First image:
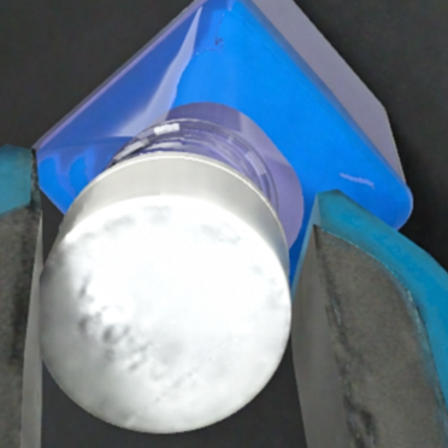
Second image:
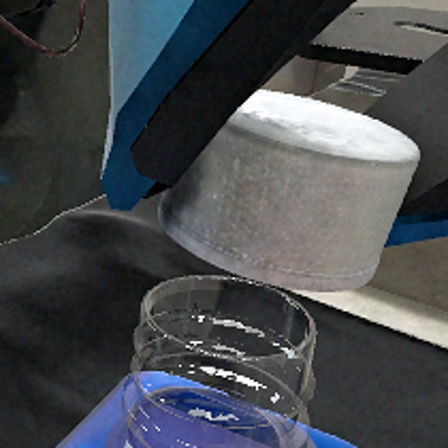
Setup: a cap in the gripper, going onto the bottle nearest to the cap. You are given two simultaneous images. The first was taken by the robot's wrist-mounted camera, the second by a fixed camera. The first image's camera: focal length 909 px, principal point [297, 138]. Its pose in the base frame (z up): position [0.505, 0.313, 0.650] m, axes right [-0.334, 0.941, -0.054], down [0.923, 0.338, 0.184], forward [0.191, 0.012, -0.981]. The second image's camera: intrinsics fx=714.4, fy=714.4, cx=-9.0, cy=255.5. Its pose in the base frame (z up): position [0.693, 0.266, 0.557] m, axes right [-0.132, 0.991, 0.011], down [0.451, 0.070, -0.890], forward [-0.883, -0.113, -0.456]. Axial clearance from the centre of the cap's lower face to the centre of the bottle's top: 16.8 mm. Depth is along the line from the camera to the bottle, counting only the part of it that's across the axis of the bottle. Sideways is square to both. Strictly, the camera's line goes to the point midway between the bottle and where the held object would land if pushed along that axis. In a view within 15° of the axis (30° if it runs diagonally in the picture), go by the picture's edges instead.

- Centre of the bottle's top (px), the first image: [167, 233]
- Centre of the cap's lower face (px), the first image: [172, 263]
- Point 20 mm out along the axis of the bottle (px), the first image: [145, 266]
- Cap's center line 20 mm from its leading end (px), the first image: [164, 311]
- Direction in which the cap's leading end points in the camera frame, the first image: [-0.07, -0.24, 0.97]
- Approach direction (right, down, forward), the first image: [0.05, -0.18, 0.98]
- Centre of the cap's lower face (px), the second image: [261, 236]
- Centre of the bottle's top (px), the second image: [226, 311]
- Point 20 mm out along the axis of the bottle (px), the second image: [243, 222]
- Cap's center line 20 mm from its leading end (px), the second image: [297, 138]
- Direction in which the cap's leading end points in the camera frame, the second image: [-0.14, 0.87, 0.48]
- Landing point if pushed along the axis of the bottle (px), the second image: [246, 310]
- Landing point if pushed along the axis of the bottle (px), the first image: [189, 235]
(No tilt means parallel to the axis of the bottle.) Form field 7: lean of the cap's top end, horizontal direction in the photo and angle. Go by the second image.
Right, 7°
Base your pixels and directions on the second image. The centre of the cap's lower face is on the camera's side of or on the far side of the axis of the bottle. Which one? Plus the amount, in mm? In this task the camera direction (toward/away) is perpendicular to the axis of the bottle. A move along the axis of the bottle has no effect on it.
Far side, 2 mm
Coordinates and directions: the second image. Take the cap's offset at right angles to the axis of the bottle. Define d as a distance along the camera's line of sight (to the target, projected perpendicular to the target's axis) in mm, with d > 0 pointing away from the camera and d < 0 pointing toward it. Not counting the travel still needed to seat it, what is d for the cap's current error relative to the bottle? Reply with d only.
2
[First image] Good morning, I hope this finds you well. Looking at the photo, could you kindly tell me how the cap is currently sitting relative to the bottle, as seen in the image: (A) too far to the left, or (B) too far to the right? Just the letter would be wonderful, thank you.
B
